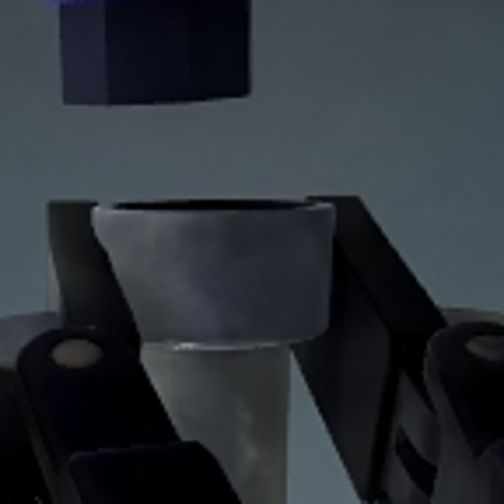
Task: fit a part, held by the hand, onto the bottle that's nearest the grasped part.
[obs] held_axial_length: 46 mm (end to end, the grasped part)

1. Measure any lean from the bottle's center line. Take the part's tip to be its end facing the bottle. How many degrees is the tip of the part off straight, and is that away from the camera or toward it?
5°, away from the camera
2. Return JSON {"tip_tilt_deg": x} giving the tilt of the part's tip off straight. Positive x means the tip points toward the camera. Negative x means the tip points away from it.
{"tip_tilt_deg": -5}
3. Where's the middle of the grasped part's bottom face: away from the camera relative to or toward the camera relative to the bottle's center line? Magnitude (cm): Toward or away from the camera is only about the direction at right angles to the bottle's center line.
Unclear from this view: probably between 1.0 cm toward and 1.4 cm away. A closer look or another angle would help.
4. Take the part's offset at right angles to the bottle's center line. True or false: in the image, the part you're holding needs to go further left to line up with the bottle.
True
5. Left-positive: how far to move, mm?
6 mm
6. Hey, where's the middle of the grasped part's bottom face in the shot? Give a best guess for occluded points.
[211, 205]
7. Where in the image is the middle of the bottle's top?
[158, 97]
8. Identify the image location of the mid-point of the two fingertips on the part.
[194, 264]
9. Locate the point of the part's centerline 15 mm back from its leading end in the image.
[211, 328]
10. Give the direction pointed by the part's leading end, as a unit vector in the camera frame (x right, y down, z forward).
[-0.02, -0.99, -0.12]
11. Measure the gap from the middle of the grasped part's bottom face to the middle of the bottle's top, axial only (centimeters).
1.3
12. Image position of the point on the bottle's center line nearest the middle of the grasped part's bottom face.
[161, 206]
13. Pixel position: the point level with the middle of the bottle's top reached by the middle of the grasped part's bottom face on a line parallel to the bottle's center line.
[209, 95]
